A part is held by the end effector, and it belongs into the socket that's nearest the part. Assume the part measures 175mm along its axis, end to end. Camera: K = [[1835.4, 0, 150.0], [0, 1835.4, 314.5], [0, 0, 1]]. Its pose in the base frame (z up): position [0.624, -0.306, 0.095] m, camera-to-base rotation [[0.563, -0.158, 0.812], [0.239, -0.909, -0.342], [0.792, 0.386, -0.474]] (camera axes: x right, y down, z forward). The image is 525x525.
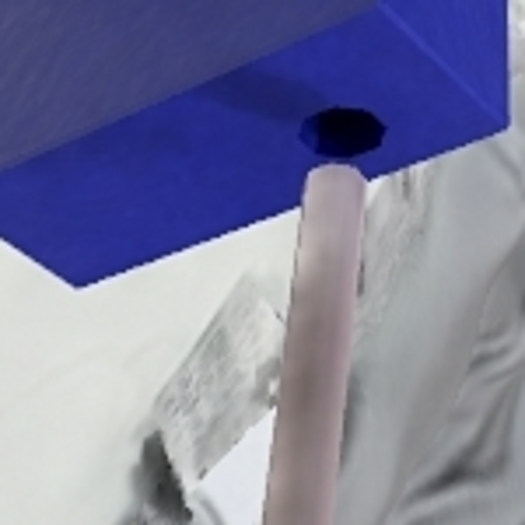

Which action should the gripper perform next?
Swing the part's back end 4° right and 5° away from the camera, pivoting on its leading end. Shift the part 2.3 mm away from the camera. Then slide it straight in.
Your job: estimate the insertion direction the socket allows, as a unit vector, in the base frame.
[0.59, 0.63, -0.50]
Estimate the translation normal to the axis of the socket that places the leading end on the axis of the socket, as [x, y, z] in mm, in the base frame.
[1.6, -1.6, -0.1]
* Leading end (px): (335, 183)
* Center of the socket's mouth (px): (342, 133)
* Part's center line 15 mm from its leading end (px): (313, 349)
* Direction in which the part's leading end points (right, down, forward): [0.16, -0.81, 0.56]
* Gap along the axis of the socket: 6.3 mm
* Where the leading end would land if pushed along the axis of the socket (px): (339, 115)
